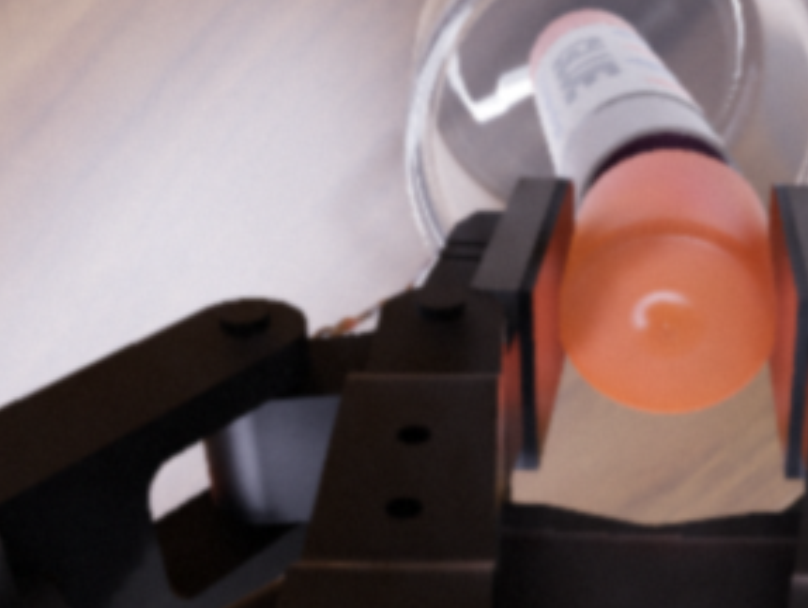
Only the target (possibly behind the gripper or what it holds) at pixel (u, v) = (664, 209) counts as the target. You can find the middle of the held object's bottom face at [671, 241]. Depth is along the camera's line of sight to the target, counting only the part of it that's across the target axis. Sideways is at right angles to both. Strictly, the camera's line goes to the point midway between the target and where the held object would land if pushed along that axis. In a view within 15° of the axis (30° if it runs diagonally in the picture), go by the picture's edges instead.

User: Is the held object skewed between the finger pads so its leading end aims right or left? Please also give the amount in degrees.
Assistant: 0.0°
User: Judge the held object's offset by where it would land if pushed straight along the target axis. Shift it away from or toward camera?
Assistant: Toward
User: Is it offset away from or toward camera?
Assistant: Away
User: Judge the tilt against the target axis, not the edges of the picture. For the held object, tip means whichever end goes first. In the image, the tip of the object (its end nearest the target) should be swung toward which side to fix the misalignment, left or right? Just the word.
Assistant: left
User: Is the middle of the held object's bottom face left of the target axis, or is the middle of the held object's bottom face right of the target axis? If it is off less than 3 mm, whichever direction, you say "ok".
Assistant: ok
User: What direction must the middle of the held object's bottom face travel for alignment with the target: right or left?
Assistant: right
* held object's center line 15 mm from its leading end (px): [669, 288]
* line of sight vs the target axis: 21.5°
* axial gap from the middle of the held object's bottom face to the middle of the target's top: 7.4 mm
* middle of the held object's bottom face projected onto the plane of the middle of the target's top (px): [662, 223]
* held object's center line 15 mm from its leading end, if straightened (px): [693, 281]
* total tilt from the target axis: 12.1°
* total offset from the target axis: 2.1 mm
